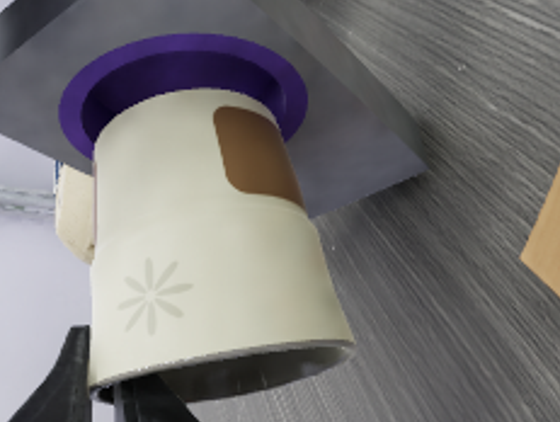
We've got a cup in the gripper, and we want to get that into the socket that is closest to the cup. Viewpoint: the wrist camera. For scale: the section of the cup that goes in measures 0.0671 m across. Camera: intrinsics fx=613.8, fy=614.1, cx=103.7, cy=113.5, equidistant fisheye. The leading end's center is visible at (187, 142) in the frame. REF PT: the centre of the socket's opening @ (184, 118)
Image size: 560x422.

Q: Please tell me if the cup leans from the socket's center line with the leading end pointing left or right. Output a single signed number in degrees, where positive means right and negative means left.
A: -4.1

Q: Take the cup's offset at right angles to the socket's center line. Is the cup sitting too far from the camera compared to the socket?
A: Yes

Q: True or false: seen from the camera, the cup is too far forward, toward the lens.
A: False

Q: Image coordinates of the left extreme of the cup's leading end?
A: (98, 154)

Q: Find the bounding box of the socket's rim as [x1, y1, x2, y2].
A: [81, 50, 285, 170]

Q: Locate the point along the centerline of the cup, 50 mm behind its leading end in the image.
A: (207, 276)

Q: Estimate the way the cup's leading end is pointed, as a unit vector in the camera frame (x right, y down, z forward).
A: [-0.06, -0.80, 0.60]

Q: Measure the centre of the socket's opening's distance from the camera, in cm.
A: 21.2 cm

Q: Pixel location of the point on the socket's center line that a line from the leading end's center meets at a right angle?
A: (185, 132)

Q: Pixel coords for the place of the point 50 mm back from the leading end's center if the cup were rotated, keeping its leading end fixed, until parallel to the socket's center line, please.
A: (195, 278)

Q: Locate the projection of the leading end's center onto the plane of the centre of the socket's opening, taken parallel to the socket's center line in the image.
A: (186, 128)

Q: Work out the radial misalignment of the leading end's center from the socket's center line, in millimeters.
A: 6 mm
